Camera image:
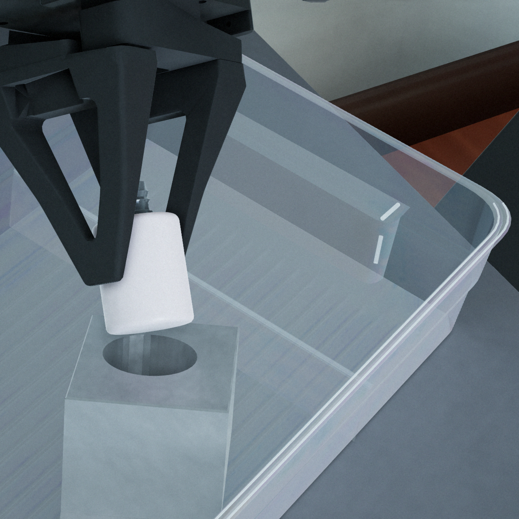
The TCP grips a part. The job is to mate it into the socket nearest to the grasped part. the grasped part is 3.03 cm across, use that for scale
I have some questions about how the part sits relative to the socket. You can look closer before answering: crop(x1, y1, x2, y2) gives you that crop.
crop(30, 160, 300, 430)
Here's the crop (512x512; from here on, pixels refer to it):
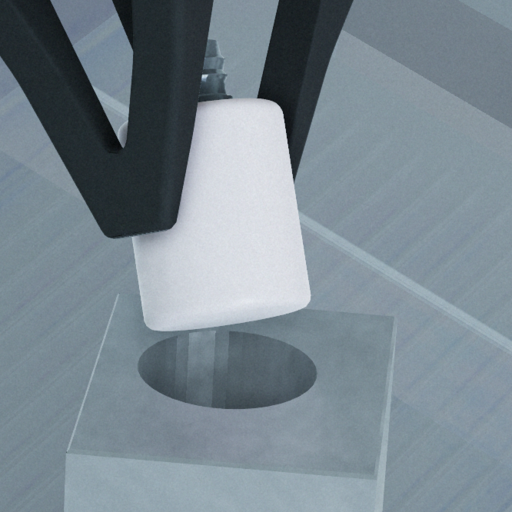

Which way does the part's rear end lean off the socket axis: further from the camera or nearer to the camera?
further

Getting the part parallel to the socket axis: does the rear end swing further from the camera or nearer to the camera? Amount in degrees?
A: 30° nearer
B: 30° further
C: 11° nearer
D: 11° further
A

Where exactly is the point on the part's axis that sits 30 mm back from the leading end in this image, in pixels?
(204, 156)

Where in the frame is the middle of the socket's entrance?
(227, 368)

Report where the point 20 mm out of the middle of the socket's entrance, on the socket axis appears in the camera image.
(233, 268)

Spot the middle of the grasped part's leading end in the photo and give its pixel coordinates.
(229, 318)

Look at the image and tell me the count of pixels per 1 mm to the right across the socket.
5.5

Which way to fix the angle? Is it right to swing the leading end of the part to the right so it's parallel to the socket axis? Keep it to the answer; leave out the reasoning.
no

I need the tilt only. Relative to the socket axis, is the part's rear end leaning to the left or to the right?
left

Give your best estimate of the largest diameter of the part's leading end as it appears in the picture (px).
166 px

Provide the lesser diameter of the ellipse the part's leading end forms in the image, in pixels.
14 px

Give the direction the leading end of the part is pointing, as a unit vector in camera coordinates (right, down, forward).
[0.15, 0.98, -0.11]

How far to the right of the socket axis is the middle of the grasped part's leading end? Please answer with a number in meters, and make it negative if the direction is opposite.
-0.0002

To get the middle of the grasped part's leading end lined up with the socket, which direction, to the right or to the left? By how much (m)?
right, 0.0002 m
